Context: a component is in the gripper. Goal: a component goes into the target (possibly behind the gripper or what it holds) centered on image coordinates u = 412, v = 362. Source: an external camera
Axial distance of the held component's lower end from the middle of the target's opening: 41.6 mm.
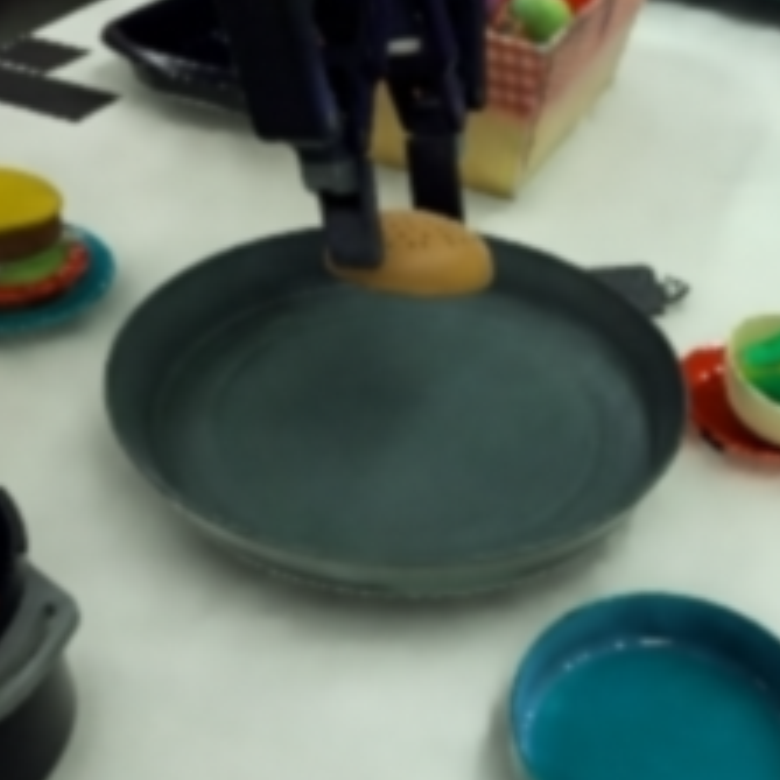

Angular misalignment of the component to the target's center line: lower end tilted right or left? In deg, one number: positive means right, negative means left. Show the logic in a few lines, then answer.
Lower end at (409, 271)
20 mm back along its center line: (411, 219)
If it were straight, that would be at (408, 224)
The difference has a component of 3.4 px right
At about 2.58 px/mm, that's 3.4 / 2.58 = 1.3 mm
Its tail end leans asin(1.3 / 20) = 4° that way, so its lower end points left
So: -4
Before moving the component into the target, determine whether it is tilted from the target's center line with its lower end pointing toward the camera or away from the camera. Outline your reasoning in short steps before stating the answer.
If it were straight, the component would be seen about 61° from end-on
It's seen about 75° from end-on
Its tail end leans 75 - 61 = 14° away from the camera, so its lower end points toward the camera
So: Toward
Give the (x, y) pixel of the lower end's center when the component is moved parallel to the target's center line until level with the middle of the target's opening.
(411, 359)
